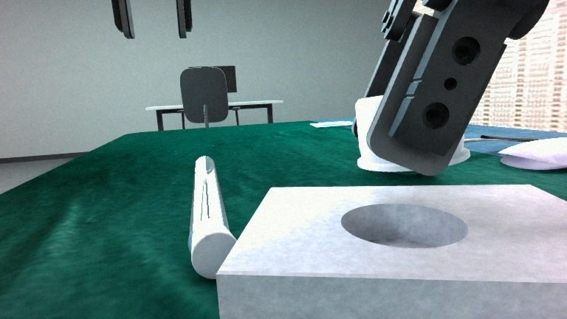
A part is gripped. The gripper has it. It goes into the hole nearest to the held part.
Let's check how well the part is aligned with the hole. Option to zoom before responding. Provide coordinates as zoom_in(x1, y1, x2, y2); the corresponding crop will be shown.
zoom_in(290, 49, 560, 319)
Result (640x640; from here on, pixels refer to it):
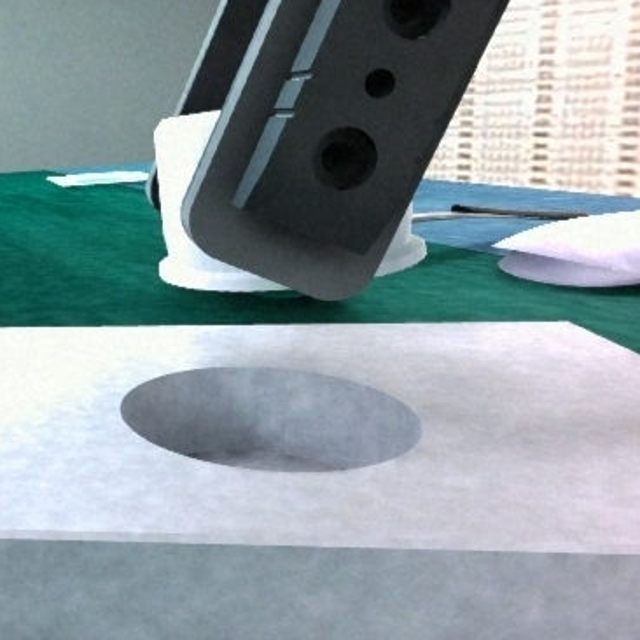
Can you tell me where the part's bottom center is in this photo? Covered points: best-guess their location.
(285, 261)
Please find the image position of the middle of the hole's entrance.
(262, 410)
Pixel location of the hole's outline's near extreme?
(259, 470)
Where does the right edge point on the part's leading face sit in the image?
(424, 250)
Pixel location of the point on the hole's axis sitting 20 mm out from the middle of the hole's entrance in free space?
(265, 255)
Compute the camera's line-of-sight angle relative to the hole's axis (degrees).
69.3
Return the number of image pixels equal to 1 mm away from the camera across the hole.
2.8
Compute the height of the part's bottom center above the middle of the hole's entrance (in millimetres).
16
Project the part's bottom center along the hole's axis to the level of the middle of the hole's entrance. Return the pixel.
(283, 372)
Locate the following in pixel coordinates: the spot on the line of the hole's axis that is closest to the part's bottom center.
(264, 285)
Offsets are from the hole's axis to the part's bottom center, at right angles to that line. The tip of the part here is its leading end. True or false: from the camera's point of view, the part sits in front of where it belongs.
False
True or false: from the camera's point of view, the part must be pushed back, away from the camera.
False
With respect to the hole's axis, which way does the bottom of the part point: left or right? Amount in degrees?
6.1° right
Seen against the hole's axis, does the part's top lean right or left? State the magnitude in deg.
6.1° left
